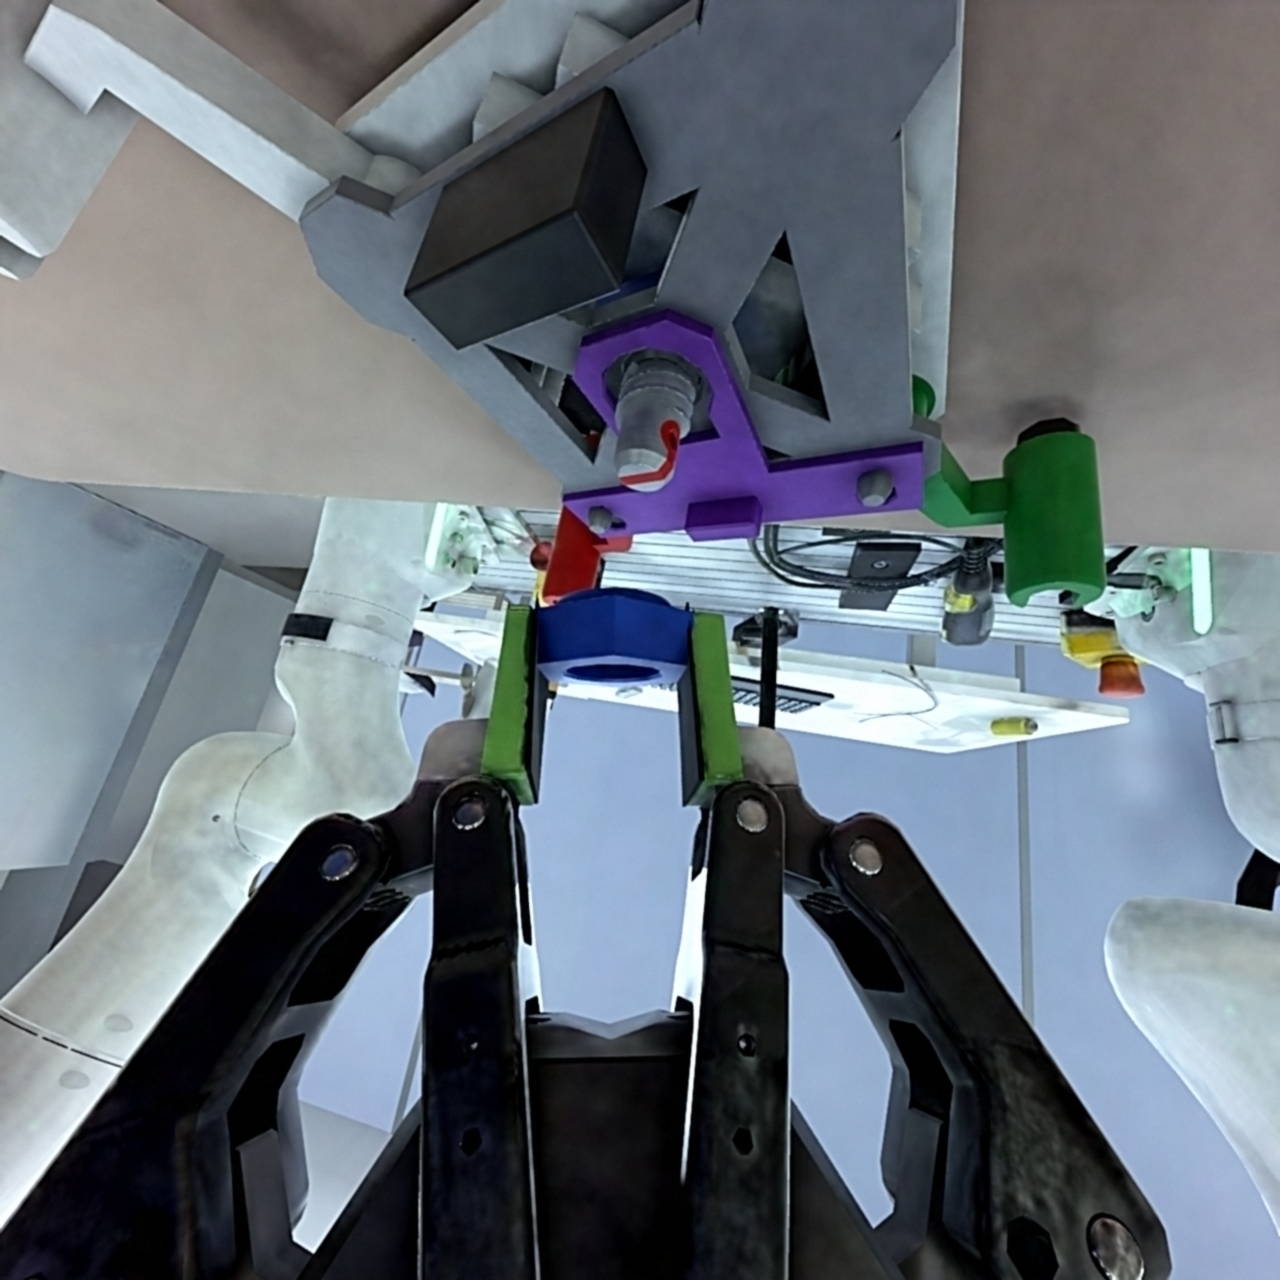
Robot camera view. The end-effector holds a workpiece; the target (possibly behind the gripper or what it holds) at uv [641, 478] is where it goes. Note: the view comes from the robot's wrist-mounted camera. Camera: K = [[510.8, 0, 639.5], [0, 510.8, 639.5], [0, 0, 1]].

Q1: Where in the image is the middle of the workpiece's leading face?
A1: [614, 606]
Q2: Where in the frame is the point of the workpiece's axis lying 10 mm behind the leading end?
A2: [613, 648]
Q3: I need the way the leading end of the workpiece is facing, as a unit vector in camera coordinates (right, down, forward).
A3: [0.00, -0.97, 0.25]
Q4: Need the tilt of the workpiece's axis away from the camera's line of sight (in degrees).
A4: 72
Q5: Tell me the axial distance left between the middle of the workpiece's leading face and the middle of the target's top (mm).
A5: 36.4
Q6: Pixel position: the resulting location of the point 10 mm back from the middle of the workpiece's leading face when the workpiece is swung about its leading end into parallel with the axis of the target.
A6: [605, 647]
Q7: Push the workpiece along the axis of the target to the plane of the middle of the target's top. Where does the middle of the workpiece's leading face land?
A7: [641, 470]
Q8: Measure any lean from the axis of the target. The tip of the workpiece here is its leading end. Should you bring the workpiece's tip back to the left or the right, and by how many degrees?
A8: The right, 10°
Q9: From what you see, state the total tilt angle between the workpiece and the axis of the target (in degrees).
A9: 10
